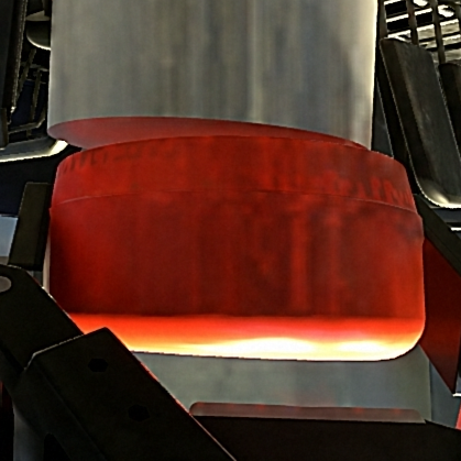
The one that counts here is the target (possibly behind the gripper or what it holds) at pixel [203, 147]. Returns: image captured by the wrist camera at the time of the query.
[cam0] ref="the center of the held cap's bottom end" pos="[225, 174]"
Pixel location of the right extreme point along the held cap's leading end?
[401, 176]
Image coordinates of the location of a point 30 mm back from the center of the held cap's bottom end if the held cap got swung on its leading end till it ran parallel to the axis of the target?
[219, 324]
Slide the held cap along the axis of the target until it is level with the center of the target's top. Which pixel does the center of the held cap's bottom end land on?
[226, 151]
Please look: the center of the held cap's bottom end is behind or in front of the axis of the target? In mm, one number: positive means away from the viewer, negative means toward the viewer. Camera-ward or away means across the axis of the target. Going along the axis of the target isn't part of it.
4.4
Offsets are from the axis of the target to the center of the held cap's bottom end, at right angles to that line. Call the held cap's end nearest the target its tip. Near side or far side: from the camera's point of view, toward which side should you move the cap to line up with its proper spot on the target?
Near side
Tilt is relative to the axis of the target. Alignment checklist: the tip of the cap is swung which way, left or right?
left
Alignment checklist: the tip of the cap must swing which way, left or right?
right
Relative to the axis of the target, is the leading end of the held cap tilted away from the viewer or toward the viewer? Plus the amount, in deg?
Away, 4 deg
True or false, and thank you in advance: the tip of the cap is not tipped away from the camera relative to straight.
False
